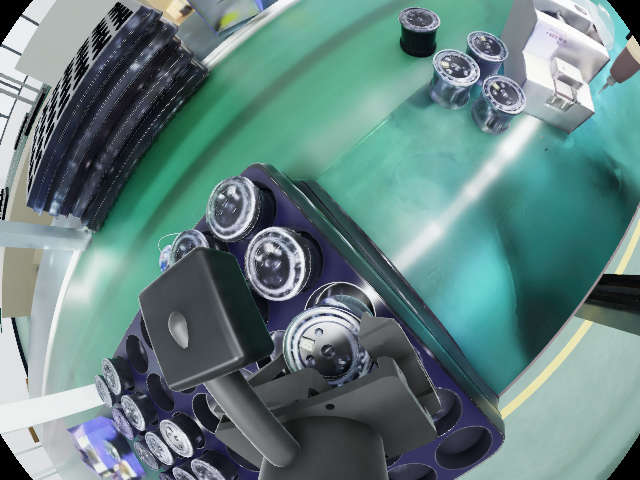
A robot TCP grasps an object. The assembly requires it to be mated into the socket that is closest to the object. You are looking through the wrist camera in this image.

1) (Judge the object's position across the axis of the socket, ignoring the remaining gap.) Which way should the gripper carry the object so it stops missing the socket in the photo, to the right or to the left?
It should carry it to the left.
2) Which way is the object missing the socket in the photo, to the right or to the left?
It's missing it to the right.
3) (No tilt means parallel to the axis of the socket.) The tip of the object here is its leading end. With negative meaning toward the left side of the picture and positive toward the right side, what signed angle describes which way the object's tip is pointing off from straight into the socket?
-2.0°
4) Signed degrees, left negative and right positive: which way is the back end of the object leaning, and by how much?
+2.0°
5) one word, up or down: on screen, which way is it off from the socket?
down
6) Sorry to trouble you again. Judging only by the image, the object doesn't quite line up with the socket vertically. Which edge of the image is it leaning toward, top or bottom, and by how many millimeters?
Bottom, 10.0 mm
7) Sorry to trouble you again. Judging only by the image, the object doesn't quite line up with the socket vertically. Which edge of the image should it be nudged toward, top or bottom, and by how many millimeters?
Top, 10.0 mm
